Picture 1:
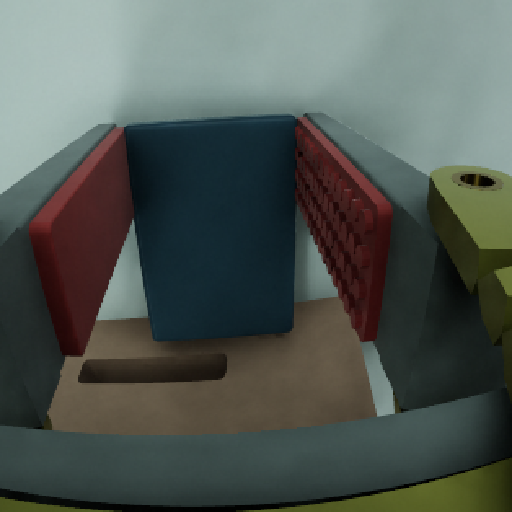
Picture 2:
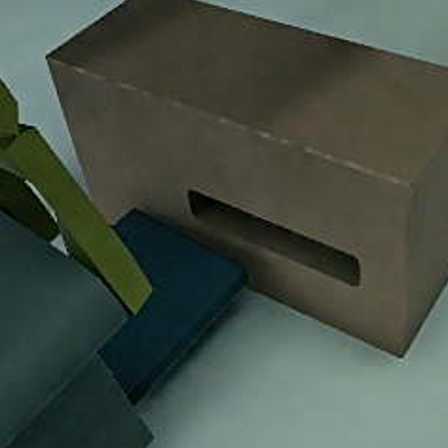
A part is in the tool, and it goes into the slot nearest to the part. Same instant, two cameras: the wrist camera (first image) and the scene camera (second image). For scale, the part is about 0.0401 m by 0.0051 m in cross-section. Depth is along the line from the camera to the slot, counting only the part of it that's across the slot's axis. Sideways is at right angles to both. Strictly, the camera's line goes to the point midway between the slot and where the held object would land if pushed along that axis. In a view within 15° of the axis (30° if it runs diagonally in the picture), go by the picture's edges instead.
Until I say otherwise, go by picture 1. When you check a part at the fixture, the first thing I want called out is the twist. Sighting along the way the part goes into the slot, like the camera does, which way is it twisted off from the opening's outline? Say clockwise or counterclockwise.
counterclockwise
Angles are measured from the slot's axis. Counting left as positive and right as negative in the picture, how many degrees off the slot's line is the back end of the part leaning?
-10°
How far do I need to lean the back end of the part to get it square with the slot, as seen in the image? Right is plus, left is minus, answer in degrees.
-10°
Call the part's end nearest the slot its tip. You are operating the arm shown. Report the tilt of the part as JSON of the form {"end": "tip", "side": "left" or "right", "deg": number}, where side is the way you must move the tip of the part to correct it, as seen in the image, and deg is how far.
{"end": "tip", "side": "right", "deg": 10}
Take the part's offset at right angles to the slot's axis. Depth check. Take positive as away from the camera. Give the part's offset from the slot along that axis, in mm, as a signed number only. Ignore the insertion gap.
+0.8
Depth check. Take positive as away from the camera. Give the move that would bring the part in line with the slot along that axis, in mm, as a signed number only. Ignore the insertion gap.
-0.8
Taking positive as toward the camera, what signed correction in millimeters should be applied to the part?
+0.8 mm
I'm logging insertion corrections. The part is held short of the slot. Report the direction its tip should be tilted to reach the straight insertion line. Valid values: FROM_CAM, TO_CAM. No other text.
FROM_CAM
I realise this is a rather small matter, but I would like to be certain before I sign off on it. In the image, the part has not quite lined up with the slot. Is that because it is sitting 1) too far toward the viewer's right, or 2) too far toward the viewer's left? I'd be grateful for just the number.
1
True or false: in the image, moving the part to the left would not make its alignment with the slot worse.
True
